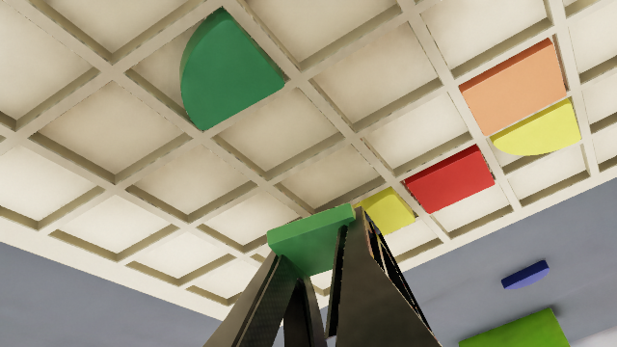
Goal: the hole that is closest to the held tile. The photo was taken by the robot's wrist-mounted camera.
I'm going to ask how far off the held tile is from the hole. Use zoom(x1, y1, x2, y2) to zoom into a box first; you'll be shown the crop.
zoom(190, 90, 420, 320)
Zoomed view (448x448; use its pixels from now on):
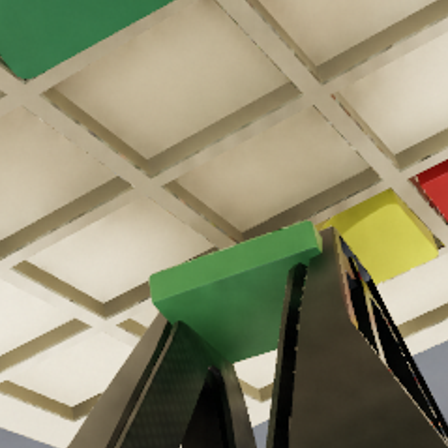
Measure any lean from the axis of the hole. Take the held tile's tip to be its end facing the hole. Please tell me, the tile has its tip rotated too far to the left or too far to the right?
Too far to the right.
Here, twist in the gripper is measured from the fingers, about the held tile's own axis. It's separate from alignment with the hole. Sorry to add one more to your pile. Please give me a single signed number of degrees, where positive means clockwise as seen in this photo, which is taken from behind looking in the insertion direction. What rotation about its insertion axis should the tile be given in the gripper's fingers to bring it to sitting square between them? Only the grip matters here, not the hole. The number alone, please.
-9
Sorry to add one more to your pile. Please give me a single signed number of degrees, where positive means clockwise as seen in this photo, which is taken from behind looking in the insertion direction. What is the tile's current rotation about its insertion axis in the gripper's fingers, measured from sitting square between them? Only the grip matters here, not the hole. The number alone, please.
9
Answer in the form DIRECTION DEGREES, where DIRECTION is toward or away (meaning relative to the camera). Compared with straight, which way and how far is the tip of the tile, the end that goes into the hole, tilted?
away 2
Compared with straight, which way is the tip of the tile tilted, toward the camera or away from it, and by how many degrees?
Away from the camera, 2°
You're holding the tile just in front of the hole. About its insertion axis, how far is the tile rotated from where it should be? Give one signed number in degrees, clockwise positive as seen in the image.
+10°
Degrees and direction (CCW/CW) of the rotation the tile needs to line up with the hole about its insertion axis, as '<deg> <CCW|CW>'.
10 CCW
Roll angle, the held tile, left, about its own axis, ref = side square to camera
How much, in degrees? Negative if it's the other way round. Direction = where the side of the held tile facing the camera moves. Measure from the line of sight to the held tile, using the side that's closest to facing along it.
13
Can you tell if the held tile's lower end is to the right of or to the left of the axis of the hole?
left
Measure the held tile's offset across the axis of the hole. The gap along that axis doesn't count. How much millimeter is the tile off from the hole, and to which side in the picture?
7.4 mm to the left
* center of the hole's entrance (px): (276, 183)
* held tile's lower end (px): (256, 285)
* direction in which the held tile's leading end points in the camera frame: [-0.16, -0.78, 0.61]
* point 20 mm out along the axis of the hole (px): (309, 291)
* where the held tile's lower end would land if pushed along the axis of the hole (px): (233, 200)
